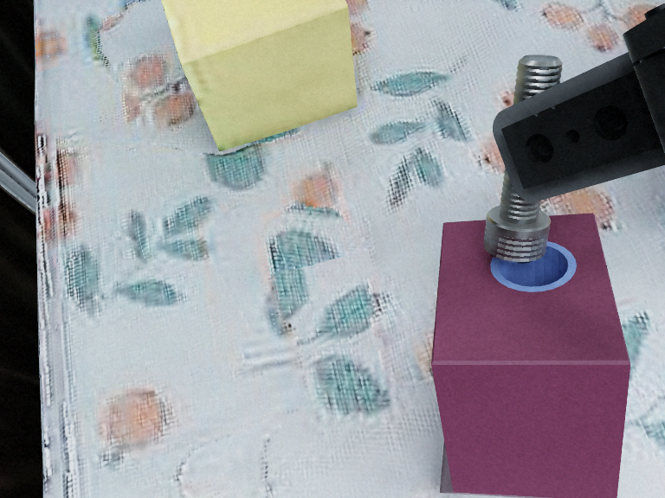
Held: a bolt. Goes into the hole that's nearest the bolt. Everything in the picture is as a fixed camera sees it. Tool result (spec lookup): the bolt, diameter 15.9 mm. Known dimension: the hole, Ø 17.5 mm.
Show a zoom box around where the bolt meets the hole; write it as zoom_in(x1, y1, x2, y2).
zoom_in(345, 10, 665, 330)
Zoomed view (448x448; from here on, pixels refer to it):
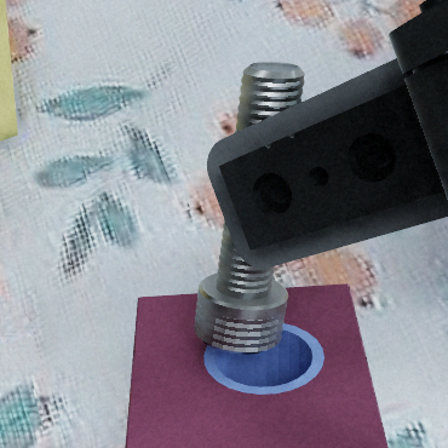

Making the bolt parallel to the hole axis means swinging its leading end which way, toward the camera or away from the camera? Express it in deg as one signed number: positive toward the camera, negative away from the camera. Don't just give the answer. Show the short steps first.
If it were straight, the bolt would be seen about 52° from end-on
It's seen about 62° from end-on
Its back end leans 62 - 52 = 10° away from the camera, so its leading end points toward the camera
Answer: -10

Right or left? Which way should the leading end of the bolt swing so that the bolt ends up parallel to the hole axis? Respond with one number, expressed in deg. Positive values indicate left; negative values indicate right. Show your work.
Leading end at [236, 335]
30 mm back along its center line: [258, 182]
If it were straight, that would be at [229, 196]
The difference has a component of 29.4 px right
At about 6.16 px/mm, that's 29.4 / 6.16 = 4.8 mm
Its back end leans asin(4.8 / 30) = 9° that way, so its leading end points left
Answer: -9

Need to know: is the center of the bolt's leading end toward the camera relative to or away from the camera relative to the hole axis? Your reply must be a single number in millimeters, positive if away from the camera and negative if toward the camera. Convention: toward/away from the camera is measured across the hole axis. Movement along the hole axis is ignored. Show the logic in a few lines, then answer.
Leading end at [236, 335], hole at [262, 356]
Gap along the axis ≈ 3.5 mm
Pushed straight in, it lands at [237, 350]
Its miss has a component of 6.6 px away from the camera
Scale that way ≈ 3.35 px/mm
Offset = 6.6 / 3.35 = 2.0 mm
Answer: 2.0

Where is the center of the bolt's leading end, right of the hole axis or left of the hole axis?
left

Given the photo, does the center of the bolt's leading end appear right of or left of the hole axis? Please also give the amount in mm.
left, 4.6 mm
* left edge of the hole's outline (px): [214, 357]
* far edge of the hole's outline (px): [261, 327]
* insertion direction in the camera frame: [0.21, 0.79, 0.58]
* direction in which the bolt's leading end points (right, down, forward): [0.02, 0.88, 0.48]
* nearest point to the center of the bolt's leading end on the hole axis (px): [262, 341]
